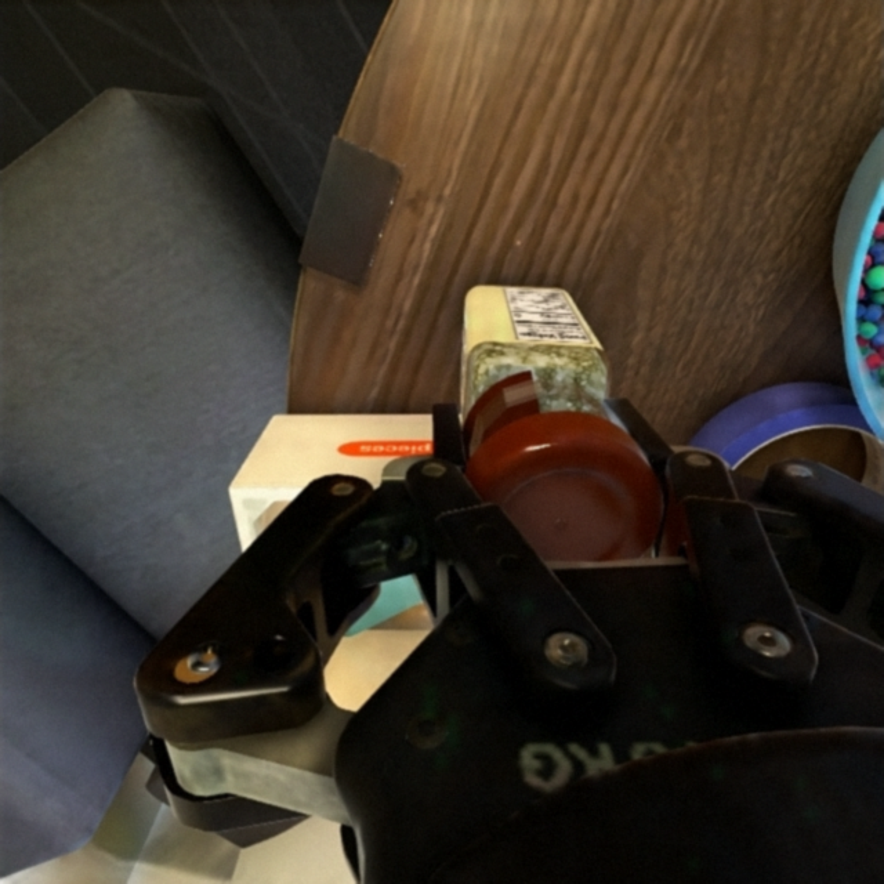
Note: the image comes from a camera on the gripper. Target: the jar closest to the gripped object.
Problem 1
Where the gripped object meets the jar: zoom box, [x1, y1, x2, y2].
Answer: [370, 320, 650, 600]
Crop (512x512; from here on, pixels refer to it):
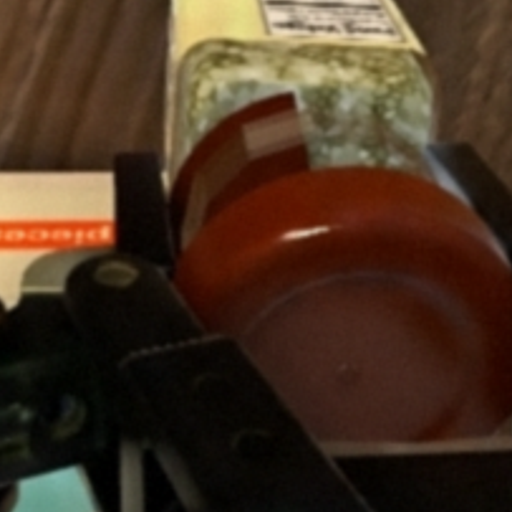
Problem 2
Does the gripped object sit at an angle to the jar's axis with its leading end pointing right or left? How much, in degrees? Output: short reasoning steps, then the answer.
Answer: Leading end at (331, 318)
10 mm back along its center line: (346, 366)
If it were straight, that would be at (342, 364)
The difference has a component of 3.5 px right
At about 8.4 px/mm, that's 3.5 / 8.4 = 0.4 mm
Its rear end leans asin(0.4 / 10) = 2° that way, so its leading end points left
=> 2° left
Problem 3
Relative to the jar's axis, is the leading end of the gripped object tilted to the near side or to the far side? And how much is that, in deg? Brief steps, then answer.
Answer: Leading end at (331, 318)
10 mm back along its center line: (346, 366)
If it were straight, that would be at (342, 364)
The difference has a component of 3.9 px to the far side
At about 6.78 px/mm, that's 3.9 / 6.78 = 0.6 mm
Its rear end leans asin(0.6 / 10) = 3° that way, so its leading end points to the near side
=> 3° to the near side
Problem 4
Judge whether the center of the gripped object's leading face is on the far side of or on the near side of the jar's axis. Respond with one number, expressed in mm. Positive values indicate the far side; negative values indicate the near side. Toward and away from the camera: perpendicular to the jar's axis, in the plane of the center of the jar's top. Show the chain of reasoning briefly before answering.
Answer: Leading end at (331, 318), jar at (316, 253)
Gap along the axis ≈ 19.9 mm
Pushed straight on, it lands at (311, 242)
Its miss has a component of 12.7 px to the near side
Scale that way ≈ 5.99 px/mm
Offset = 12.7 / 5.99 = 2.1 mm
=> -2.1
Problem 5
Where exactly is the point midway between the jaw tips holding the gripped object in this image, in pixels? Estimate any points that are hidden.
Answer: (284, 199)
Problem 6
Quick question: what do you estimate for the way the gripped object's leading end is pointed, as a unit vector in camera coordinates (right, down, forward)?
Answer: [-0.04, -0.51, 0.86]
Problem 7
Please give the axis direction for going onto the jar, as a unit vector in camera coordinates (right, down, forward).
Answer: [0.02, -0.47, 0.88]
